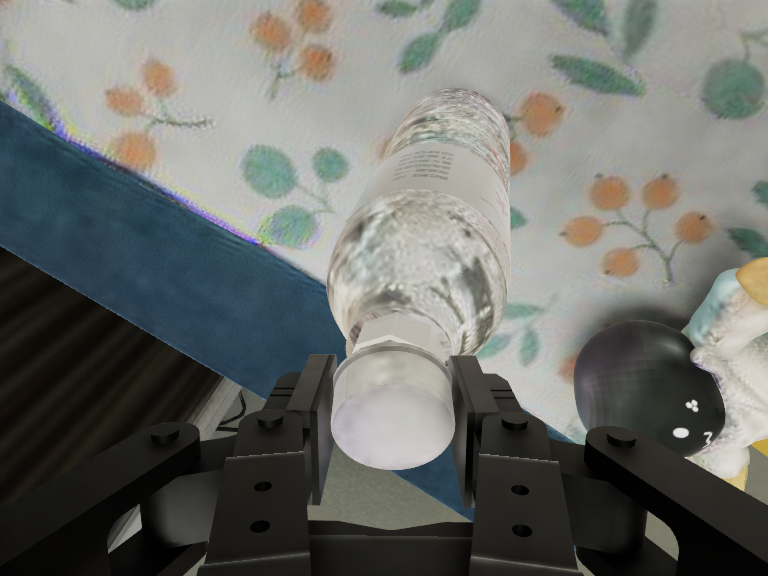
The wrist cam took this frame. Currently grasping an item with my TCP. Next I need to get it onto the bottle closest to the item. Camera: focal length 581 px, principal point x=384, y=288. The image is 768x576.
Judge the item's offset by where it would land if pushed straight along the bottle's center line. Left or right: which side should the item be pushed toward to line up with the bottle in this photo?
left
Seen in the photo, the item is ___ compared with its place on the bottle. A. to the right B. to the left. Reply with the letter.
A
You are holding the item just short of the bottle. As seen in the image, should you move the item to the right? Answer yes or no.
No
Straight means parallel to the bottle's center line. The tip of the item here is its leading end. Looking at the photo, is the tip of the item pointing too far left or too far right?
It's pointing too far left.
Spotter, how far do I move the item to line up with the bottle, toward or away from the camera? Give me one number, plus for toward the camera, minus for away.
+2 mm
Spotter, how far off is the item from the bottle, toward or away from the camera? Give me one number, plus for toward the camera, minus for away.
-2 mm
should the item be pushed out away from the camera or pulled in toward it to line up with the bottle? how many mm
pulled in toward the camera, 2 mm
